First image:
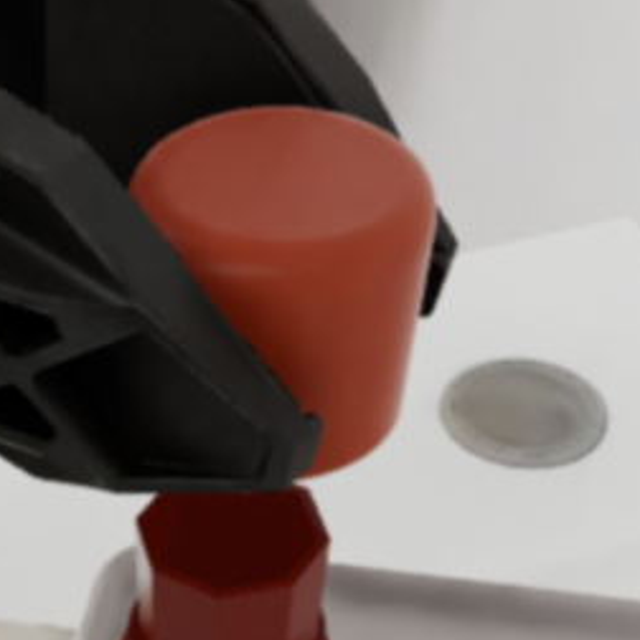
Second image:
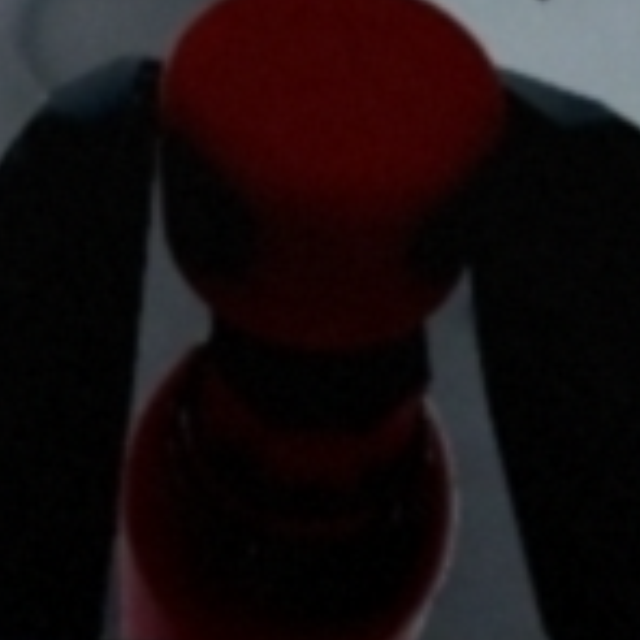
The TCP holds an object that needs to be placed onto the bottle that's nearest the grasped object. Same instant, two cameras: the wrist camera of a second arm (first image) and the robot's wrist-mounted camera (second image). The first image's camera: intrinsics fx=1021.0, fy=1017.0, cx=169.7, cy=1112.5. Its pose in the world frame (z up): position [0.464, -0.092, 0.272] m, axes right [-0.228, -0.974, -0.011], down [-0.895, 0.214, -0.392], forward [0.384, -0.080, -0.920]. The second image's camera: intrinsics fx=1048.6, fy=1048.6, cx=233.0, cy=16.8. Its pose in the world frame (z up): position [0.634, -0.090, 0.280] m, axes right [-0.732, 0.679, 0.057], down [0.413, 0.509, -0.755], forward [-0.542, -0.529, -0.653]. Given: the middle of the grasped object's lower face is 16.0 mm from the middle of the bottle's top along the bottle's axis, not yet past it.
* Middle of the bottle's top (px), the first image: (233, 529)
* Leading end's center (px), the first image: (266, 397)
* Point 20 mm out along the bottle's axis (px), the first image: (241, 362)
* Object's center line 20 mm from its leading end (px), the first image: (282, 177)
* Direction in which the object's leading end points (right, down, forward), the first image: [0.01, 0.42, 0.91]
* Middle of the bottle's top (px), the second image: (319, 326)
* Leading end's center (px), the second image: (315, 214)
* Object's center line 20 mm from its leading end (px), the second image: (335, 71)
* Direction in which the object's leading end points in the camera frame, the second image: [-0.04, 0.75, 0.66]
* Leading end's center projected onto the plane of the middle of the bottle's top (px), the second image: (299, 306)
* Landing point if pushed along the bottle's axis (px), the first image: (257, 526)

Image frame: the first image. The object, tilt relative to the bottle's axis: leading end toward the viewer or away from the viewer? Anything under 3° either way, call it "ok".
ok

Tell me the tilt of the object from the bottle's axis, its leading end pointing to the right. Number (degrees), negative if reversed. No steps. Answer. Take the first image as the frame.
0

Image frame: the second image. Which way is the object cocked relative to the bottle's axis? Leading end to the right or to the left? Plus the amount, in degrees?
Right, 1°

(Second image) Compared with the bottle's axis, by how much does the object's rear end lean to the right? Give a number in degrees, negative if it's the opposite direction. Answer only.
-1
